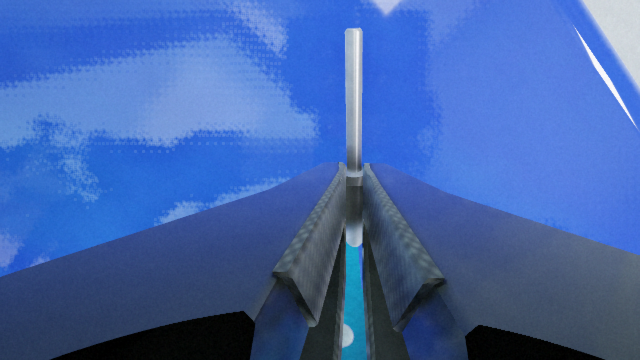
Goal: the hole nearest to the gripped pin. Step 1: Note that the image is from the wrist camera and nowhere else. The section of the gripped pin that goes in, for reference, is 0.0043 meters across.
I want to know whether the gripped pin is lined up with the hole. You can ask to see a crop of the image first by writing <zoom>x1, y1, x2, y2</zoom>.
<zoom>190, 50, 500, 360</zoom>
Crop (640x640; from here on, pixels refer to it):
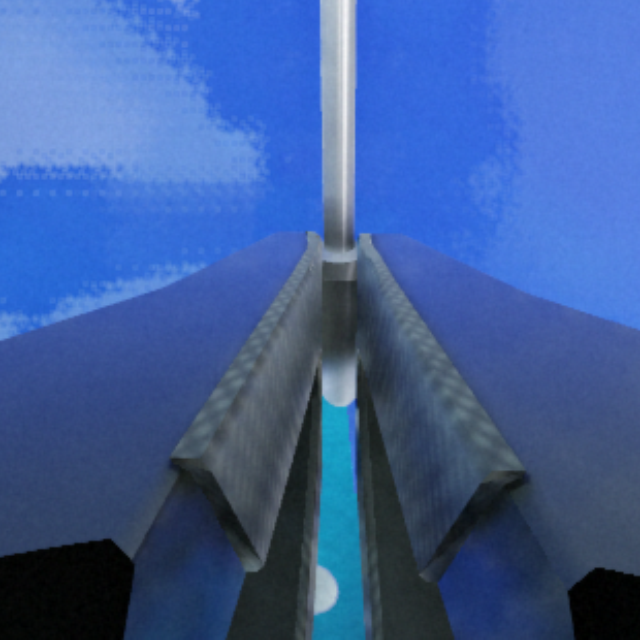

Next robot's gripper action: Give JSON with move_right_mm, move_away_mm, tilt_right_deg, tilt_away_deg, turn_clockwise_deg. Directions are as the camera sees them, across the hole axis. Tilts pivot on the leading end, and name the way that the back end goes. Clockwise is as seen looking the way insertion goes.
{"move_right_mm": 0.5, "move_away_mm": -3.4, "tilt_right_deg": 9, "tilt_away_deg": 0, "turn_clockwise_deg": 0}

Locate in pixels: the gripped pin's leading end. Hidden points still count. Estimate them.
(339, 400)

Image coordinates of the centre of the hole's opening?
(308, 587)

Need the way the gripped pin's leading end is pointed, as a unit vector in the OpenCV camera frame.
[0.05, 0.90, 0.44]

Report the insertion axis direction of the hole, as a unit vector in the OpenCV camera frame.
[-0.10, 0.88, 0.47]

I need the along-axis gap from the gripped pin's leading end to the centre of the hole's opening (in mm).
28.0 mm

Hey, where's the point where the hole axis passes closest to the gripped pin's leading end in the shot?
(340, 419)

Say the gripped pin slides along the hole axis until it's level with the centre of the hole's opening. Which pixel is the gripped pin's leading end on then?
(309, 565)

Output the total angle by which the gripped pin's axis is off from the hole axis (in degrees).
9°
